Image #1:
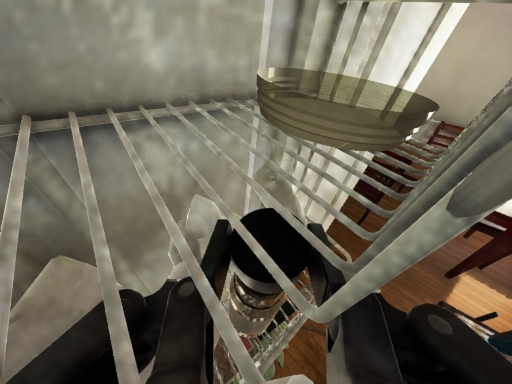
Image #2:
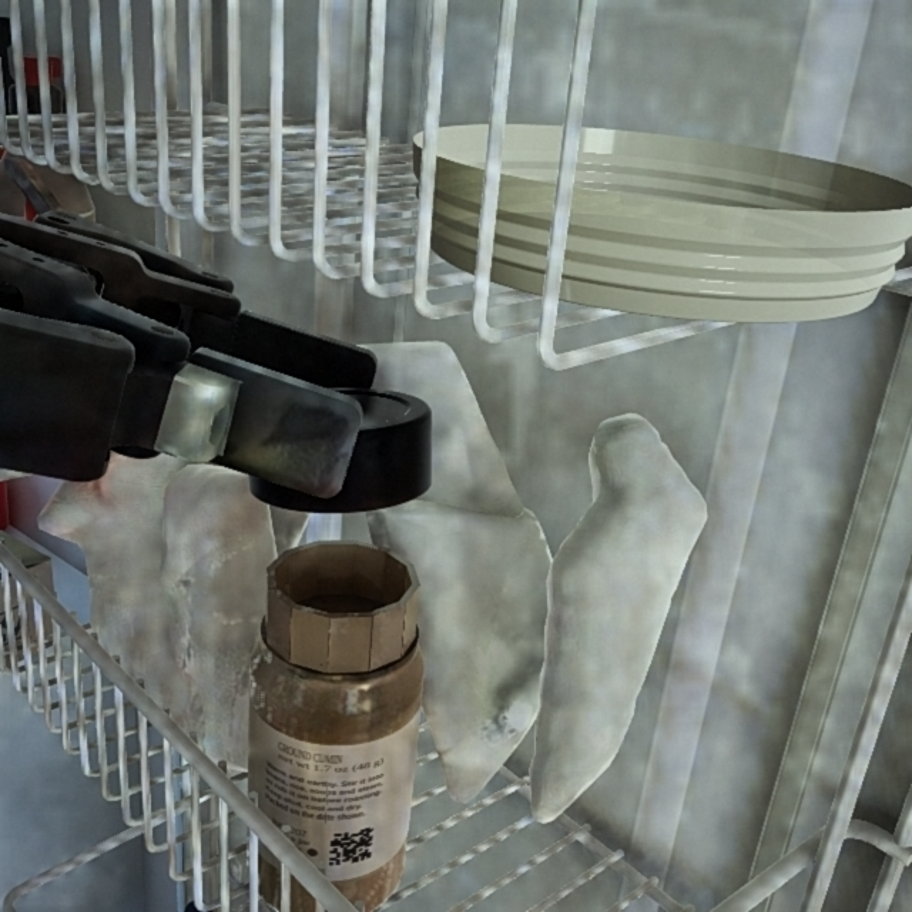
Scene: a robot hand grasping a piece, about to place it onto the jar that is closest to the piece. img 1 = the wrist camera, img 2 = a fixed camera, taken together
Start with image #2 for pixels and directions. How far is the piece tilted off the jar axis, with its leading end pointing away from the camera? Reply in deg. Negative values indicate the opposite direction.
-7
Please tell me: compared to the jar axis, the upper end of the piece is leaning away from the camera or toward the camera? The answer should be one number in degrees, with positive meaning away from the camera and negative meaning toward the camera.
7
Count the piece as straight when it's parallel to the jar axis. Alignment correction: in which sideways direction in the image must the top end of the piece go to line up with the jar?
Right
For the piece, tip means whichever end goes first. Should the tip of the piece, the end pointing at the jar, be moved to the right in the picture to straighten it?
No
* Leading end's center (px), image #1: (268, 253)
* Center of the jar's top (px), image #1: (262, 270)
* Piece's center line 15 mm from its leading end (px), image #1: (269, 242)
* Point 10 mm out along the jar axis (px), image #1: (264, 263)
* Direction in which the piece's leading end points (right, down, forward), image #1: [0.02, 0.69, 0.72]
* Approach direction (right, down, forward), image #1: [-0.10, 0.75, 0.65]
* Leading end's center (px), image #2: (341, 482)
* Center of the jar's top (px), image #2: (343, 575)
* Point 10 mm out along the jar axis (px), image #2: (345, 541)
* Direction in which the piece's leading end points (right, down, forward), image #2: [0.00, 0.96, 0.29]
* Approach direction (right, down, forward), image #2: [-0.10, 0.91, 0.40]
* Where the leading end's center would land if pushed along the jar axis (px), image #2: (335, 576)
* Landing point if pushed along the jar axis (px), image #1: (263, 273)
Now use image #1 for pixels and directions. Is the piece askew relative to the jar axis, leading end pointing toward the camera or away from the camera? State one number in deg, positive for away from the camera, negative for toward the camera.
7
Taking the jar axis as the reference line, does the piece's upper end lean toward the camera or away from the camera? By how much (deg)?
Toward, 7 deg
